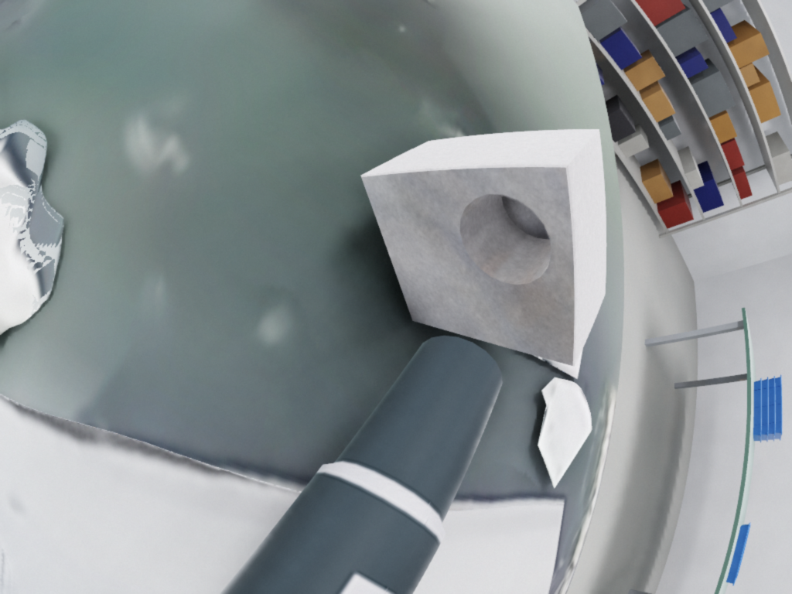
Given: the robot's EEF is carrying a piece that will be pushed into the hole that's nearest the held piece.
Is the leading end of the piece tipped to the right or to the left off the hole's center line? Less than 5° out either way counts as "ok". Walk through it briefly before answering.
Leading end at (458, 371)
30 mm back along its center line: (390, 489)
If it were straight, that would be at (366, 479)
The difference has a component of 21.4 px to the right
At about 5.56 px/mm, that's 21.4 / 5.56 = 3.8 mm
Its rear end leans asin(3.8 / 30) = 7° that way, so its leading end points to the left
=> Left
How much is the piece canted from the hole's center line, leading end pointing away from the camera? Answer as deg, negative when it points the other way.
11
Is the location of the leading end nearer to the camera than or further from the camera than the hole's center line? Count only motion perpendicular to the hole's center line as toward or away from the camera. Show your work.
Leading end at (458, 371), hole at (503, 241)
Gap along the axis ≈ 26.5 mm
Pushed straight in, it lands at (512, 300)
Its miss has a component of 39.3 px further from the camera
Scale that way ≈ 2.94 px/mm
Offset = 39.3 / 2.94 = 13.4 mm
=> Further
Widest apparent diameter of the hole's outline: 102 px
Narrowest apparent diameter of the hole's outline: 77 px
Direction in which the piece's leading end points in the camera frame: [0.48, -0.54, 0.69]
